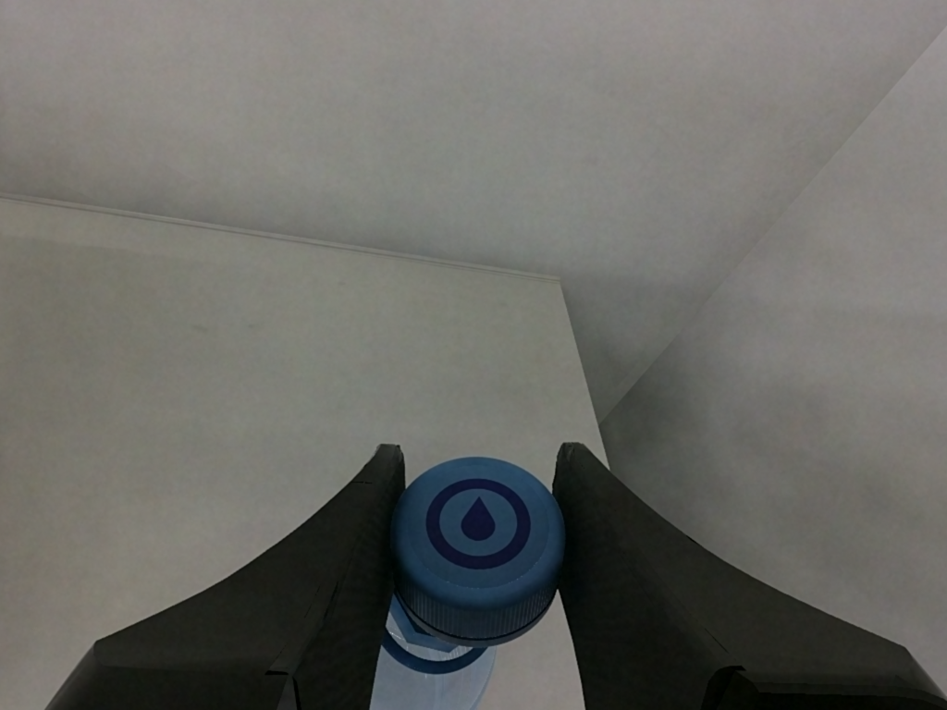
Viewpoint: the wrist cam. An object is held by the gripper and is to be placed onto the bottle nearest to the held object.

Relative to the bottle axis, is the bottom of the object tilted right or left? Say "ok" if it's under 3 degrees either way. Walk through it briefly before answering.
Bottom at [476, 561]
10 mm back along its center line: [477, 531]
If it were straight, that would be at [492, 543]
The difference has a component of 13.6 px left
At about 5.45 px/mm, that's 13.6 / 5.45 = 2.5 mm
Its top leans asin(2.5 / 10) = 14° that way, so its bottom points right
Answer: right

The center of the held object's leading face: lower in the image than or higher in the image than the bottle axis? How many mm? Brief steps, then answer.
Bottom at [476, 561], bottle at [448, 580]
Gap along the axis ≈ 22.9 mm
Pushed straight on, it lands at [446, 596]
Its miss has a component of 15.5 px down in the image
Scale that way ≈ 4.7 px/mm
Offset = 15.5 / 4.7 = 3.3 mm
Answer: lower, 3.3 mm

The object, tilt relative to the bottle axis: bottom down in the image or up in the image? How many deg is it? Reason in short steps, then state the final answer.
Bottom at [476, 561]
10 mm back along its center line: [477, 531]
If it were straight, that would be at [492, 543]
The difference has a component of 11.1 px up in the image
At about 5.58 px/mm, that's 11.1 / 5.58 = 2.0 mm
Its top leans asin(2.0 / 10) = 12° that way, so its bottom points down in the image
Answer: down, 12 degrees

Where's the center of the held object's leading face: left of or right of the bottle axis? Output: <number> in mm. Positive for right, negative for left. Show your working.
Bottom at [476, 561], bottle at [448, 580]
Gap along the axis ≈ 22.9 mm
Pushed straight on, it lands at [446, 596]
Its miss has a component of 1.1 px left
Scale that way ≈ 4.39 px/mm
Offset = 1.1 / 4.39 = 0.3 mm
Answer: -0.3

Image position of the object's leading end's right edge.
[558, 558]

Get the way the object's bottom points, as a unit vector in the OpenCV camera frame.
[-0.02, 0.77, 0.63]

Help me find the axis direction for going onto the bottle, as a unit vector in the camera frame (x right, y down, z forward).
[-0.28, 0.61, 0.74]

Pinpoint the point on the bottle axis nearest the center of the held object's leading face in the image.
[477, 544]
